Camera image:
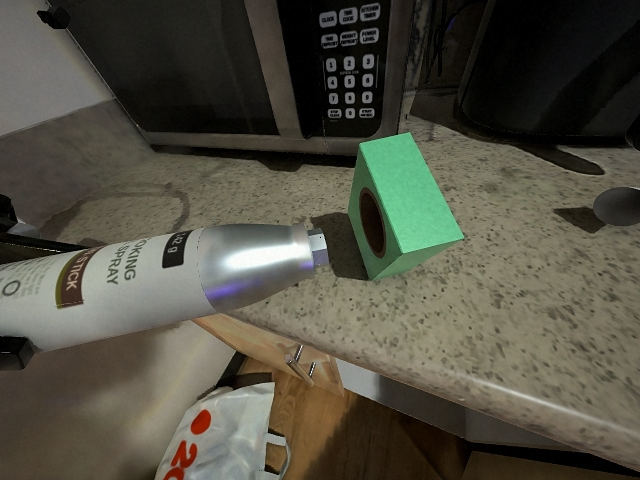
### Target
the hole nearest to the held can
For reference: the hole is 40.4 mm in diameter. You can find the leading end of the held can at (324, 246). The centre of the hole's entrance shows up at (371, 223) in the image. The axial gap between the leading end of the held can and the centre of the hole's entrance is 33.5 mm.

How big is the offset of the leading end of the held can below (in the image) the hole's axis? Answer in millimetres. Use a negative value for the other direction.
8
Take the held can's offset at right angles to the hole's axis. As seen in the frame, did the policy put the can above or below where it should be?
Below
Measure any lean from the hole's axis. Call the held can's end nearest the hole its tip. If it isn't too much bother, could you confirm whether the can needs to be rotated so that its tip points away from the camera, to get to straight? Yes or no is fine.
No
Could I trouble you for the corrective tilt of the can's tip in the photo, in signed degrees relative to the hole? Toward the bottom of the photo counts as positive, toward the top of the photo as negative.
-2°
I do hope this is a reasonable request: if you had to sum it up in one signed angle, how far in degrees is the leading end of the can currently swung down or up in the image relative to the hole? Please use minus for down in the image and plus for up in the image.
-2°
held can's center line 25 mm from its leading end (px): (285, 254)
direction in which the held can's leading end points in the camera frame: [0.98, -0.19, 0.09]
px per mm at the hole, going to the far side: 0.5
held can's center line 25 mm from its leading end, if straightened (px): (286, 256)
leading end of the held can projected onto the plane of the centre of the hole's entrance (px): (374, 234)
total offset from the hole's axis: 8 mm
